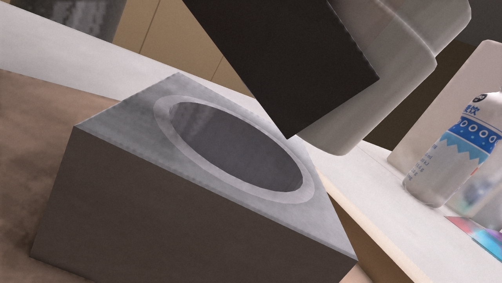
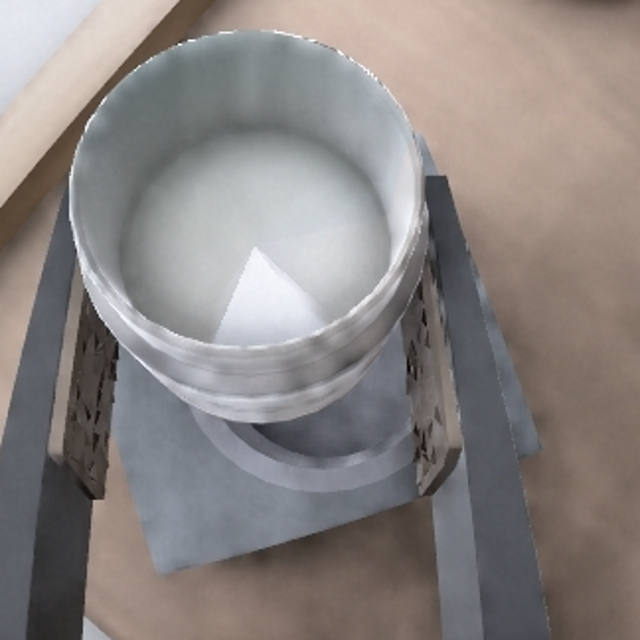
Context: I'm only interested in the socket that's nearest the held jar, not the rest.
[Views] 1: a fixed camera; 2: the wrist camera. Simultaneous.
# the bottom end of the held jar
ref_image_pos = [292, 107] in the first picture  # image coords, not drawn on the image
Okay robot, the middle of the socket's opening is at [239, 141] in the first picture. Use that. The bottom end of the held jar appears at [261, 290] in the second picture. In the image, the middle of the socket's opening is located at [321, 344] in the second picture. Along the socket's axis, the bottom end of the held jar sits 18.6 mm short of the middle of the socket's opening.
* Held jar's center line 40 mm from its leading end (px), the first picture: [375, 9]
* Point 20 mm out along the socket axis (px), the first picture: [268, 92]
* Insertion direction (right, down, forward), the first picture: [-0.49, 0.81, 0.32]
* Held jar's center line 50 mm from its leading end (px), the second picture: [244, 176]
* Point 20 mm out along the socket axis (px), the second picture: [317, 336]
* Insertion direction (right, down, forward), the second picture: [0.14, 0.27, 0.95]
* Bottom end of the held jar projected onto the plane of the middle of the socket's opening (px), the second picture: [271, 303]
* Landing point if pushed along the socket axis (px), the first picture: [267, 148]
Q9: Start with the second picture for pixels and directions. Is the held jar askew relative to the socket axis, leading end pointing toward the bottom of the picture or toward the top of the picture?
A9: Down
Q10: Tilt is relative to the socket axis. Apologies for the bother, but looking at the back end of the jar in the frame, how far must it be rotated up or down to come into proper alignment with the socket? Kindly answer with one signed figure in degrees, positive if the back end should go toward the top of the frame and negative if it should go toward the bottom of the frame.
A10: -8°
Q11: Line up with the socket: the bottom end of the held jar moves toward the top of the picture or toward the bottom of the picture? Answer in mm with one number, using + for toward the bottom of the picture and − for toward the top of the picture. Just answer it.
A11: 8.9
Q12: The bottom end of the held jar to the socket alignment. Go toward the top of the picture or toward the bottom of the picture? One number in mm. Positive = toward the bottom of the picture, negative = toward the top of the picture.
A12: 8.9
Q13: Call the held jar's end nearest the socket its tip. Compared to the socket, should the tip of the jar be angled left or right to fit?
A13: Right.
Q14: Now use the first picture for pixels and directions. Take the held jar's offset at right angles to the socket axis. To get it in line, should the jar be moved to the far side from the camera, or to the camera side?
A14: To the camera side, 9.5 mm.
